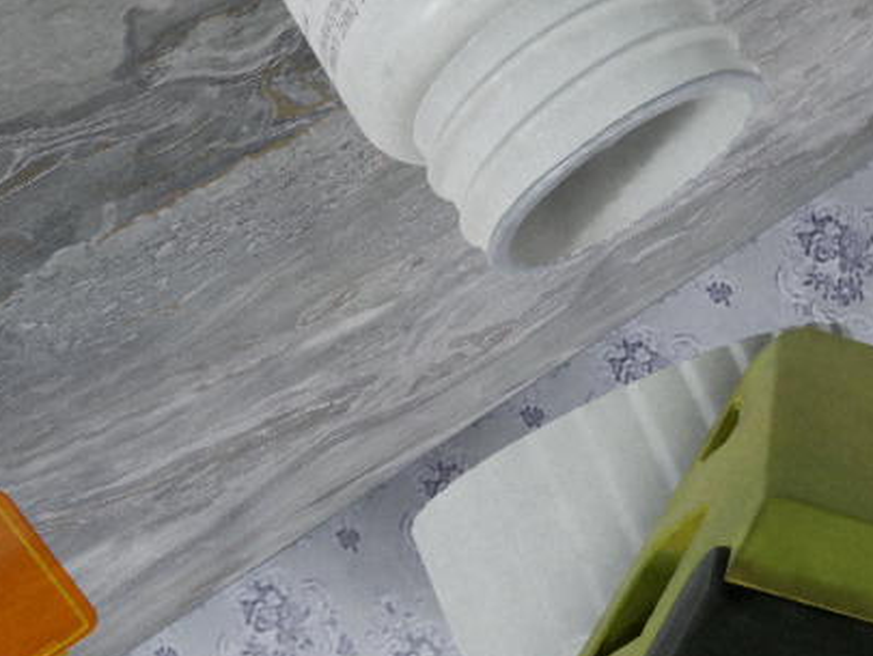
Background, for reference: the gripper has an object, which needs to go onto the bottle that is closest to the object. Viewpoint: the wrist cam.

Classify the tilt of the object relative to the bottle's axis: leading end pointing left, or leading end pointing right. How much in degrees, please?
7 degrees right
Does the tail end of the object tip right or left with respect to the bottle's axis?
left
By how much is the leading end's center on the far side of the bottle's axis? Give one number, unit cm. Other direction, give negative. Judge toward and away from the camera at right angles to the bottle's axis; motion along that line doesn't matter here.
-1.87
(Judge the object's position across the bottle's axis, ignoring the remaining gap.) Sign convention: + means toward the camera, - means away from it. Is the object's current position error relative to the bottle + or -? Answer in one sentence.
The error is +.
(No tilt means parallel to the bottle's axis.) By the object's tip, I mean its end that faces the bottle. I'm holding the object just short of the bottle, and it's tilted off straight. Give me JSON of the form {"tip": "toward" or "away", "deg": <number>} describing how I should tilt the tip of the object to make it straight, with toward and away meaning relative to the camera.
{"tip": "toward", "deg": 4}
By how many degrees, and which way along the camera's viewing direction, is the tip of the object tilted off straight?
4° away from the camera
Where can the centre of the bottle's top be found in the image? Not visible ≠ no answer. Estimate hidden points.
(631, 183)
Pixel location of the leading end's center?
(633, 436)
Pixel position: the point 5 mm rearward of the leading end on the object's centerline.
(657, 489)
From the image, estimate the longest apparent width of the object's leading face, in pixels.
479
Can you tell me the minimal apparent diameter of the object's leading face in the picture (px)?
86
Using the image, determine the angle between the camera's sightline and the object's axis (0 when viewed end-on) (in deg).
80
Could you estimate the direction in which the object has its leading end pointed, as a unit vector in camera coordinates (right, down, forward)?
[-0.39, -0.85, 0.36]
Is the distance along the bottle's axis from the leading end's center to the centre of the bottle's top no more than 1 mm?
no
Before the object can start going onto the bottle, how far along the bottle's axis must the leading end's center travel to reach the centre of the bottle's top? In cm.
2.46 cm
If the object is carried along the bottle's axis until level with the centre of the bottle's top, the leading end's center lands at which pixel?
(489, 211)
